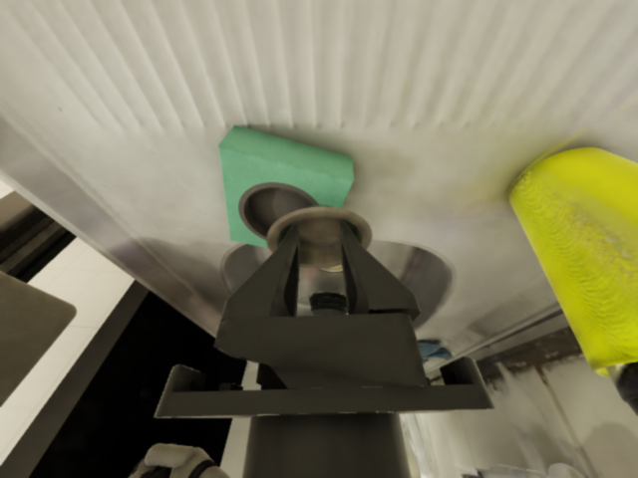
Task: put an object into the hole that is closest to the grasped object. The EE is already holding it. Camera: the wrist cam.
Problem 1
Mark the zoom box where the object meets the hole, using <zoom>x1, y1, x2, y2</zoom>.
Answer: <zoom>230, 130, 470, 370</zoom>
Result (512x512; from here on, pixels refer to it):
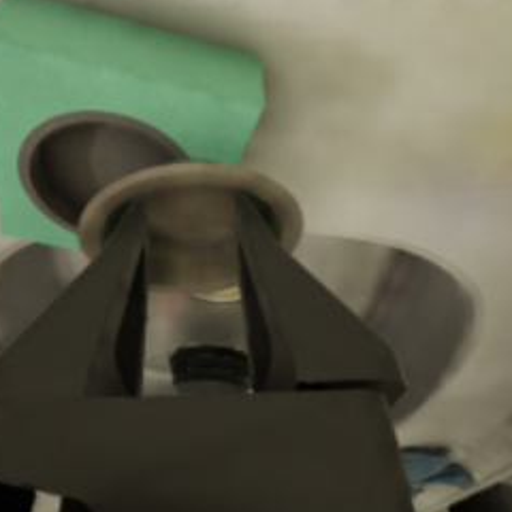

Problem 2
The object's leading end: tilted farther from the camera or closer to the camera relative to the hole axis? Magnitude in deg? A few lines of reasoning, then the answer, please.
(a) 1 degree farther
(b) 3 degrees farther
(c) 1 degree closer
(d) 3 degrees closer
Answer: Leading end at [189, 200]
10 mm back along its center line: [190, 223]
If it were straight, that would be at [186, 222]
The difference has a component of 1.1 px farther from the camera
At about 2.07 px/mm, that's 1.1 / 2.07 = 0.5 mm
Its tail end leans asin(0.5 / 10) = 3° that way, so its leading end points closer to the camera
=> d

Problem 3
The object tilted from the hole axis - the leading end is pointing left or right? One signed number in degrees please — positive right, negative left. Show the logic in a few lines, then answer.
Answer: Leading end at [189, 200]
10 mm back along its center line: [190, 223]
If it were straight, that would be at [186, 222]
The difference has a component of 4.2 px right
At about 3.11 px/mm, that's 4.2 / 3.11 = 1.4 mm
Its tail end leans asin(1.4 / 10) = 8° that way, so its leading end points left
=> -8

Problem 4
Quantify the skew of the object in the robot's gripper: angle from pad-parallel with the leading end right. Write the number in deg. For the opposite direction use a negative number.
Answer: -1
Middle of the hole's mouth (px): [110, 187]
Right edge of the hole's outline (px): [188, 203]
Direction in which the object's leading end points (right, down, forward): [-0.05, -0.81, 0.59]
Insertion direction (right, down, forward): [0.08, -0.76, 0.65]
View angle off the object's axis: 50 degrees
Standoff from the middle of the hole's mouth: 3.6 mm
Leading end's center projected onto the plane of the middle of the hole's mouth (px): [189, 192]
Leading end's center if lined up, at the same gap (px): [108, 195]
